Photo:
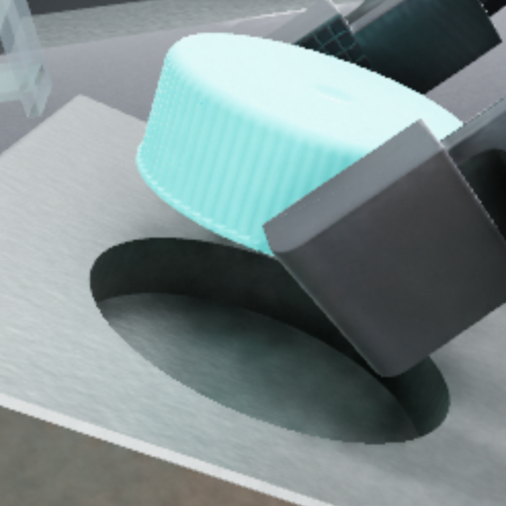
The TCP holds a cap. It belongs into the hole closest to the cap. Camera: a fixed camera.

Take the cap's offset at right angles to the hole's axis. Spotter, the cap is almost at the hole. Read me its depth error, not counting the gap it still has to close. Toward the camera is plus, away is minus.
-8 mm

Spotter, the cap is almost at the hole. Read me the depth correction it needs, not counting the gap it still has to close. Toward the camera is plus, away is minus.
+8 mm

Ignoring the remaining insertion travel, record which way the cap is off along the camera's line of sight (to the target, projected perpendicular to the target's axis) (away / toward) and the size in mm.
Away, 8 mm

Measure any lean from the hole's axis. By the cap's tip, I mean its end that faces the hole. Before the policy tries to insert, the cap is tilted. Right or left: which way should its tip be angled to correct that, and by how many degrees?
Left, 6 degrees

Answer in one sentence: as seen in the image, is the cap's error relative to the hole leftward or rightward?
Its error is leftward.

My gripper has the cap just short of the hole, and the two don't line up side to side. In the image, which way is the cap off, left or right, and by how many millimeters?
Left, 4 mm

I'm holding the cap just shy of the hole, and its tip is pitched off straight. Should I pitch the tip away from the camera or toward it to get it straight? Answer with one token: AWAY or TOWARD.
TOWARD
